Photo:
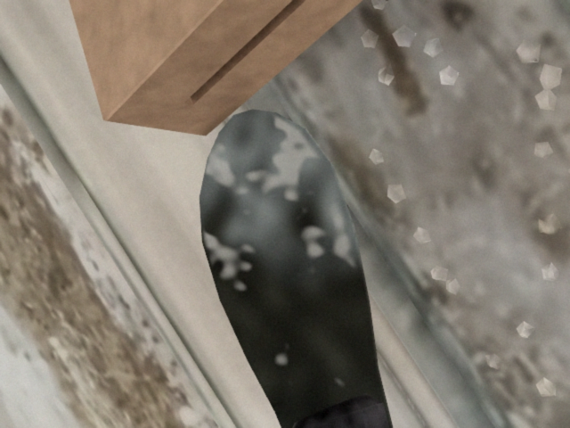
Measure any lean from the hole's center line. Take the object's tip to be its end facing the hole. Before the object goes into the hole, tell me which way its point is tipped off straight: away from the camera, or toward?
Away
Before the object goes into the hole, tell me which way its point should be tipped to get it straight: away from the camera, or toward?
Toward
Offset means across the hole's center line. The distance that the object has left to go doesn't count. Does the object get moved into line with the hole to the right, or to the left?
right
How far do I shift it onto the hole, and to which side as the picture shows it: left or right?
7.2 mm to the right
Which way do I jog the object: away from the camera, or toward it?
toward
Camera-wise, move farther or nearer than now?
Nearer
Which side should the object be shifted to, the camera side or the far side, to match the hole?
The camera side, 21.8 mm.
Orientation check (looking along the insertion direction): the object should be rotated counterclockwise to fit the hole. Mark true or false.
True
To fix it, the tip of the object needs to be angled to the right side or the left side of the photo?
It needs to be angled to the left side.
